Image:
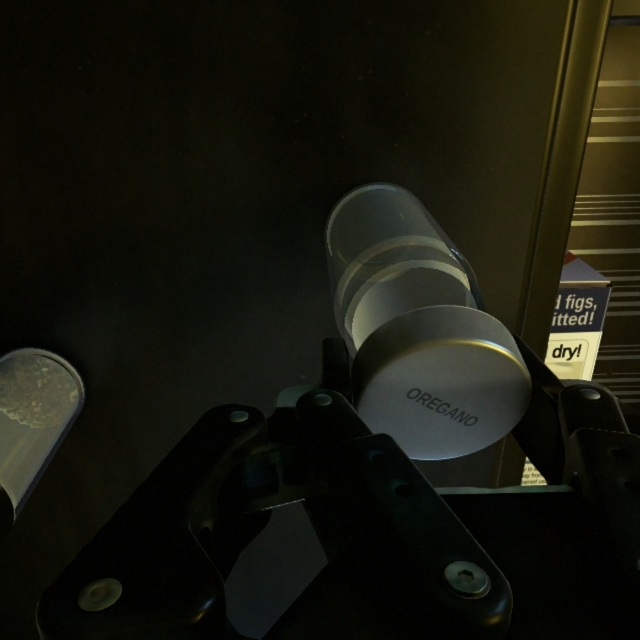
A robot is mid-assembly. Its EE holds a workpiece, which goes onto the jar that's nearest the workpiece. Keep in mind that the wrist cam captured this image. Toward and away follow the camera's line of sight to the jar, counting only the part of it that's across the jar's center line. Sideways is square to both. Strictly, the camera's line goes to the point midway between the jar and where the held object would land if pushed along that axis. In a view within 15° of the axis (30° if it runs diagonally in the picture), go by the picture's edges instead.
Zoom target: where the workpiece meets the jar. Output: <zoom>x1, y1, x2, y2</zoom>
<zoom>250, 190, 600, 540</zoom>
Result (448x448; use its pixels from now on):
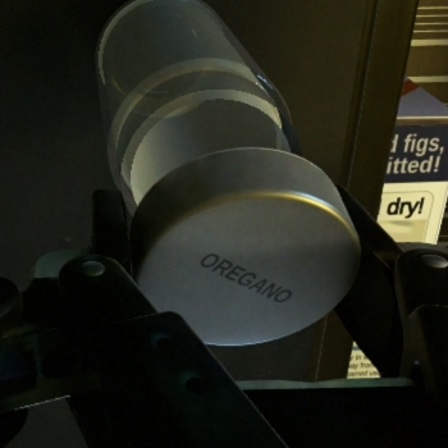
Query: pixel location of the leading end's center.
[234, 229]
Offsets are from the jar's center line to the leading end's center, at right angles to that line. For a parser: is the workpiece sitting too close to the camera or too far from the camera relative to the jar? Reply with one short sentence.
It is too far from the camera.
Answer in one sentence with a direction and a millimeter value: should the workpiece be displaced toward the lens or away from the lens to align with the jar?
It should be displaced 9.6 mm toward the lens.
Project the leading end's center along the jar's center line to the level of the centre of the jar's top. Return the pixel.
[215, 185]
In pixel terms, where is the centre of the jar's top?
[202, 151]
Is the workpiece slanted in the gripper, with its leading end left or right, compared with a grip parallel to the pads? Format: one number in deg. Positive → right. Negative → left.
0
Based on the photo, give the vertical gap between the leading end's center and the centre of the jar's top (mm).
20.4 mm
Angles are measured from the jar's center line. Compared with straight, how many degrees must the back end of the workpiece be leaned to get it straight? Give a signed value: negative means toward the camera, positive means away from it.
-11°
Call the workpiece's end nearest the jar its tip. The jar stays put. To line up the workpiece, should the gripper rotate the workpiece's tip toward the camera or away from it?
Rotate the tip 11° away from the camera.
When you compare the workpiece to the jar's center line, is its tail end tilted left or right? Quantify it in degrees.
Left, 6 degrees
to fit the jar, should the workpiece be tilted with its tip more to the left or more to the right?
left
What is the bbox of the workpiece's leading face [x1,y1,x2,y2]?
[129, 146, 341, 299]
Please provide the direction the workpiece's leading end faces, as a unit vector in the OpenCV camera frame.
[-0.02, -0.63, 0.78]
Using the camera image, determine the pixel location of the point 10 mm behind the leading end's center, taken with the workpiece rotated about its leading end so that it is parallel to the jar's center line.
[245, 255]
